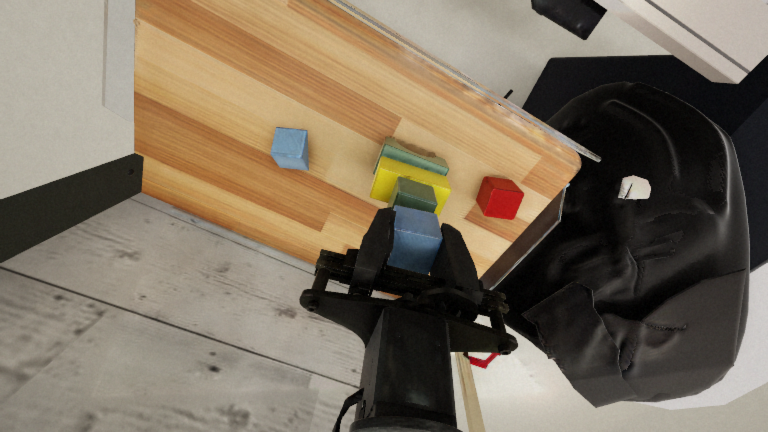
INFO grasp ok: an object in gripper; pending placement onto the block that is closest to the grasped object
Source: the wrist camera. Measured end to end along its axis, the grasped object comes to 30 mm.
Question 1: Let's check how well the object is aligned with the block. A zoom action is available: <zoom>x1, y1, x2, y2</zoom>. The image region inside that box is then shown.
<zoom>350, 170, 460, 280</zoom>
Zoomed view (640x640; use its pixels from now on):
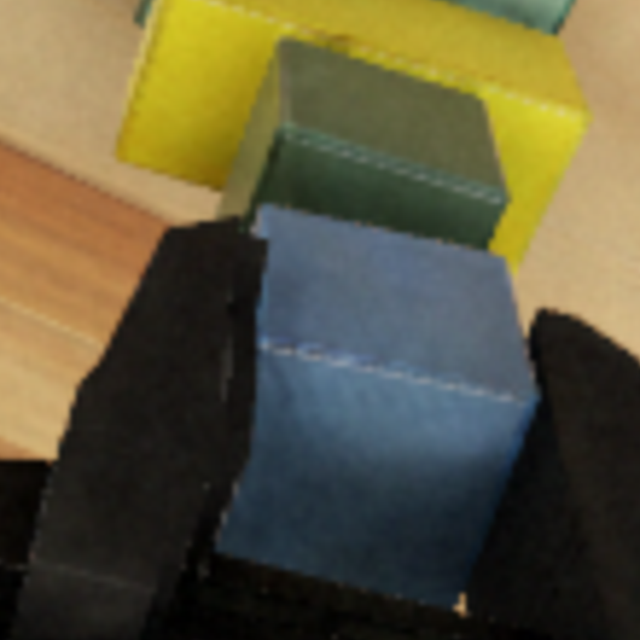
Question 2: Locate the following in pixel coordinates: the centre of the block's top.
x=354, y=264
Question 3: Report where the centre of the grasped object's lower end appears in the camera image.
x=352, y=331
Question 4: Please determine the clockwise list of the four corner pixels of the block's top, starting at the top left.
x=278, y=123, x=516, y=196, x=424, y=394, x=202, y=329
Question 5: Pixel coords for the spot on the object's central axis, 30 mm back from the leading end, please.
x=361, y=483
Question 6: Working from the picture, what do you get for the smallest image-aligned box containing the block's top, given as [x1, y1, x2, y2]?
[202, 123, 516, 394]
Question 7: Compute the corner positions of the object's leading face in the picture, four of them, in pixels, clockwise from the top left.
x=259, y=197, x=509, y=252, x=437, y=454, x=205, y=405
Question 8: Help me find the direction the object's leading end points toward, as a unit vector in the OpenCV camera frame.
[0.06, -0.48, 0.88]
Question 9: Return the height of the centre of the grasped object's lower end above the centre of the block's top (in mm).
8.5 mm
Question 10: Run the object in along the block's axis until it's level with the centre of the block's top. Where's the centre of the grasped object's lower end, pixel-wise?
x=350, y=294
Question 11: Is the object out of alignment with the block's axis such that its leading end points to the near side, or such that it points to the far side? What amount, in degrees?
Far side, 1 degree
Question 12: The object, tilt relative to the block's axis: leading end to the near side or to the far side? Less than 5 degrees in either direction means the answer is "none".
none
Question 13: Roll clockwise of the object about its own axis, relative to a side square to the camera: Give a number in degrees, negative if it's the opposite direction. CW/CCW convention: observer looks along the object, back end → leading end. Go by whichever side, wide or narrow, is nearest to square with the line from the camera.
18
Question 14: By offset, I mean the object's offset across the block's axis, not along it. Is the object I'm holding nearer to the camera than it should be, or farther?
It's farther than it should be.
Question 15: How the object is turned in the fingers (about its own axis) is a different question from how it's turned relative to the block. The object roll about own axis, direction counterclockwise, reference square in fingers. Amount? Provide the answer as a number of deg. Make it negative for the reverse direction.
2
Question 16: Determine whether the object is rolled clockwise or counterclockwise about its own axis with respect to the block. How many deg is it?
Counterclockwise, 5 degrees
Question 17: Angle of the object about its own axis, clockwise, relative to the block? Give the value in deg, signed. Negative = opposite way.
-5
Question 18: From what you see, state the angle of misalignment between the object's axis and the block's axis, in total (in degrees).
1 degree
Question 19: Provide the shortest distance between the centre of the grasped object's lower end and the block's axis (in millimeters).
4.2 mm
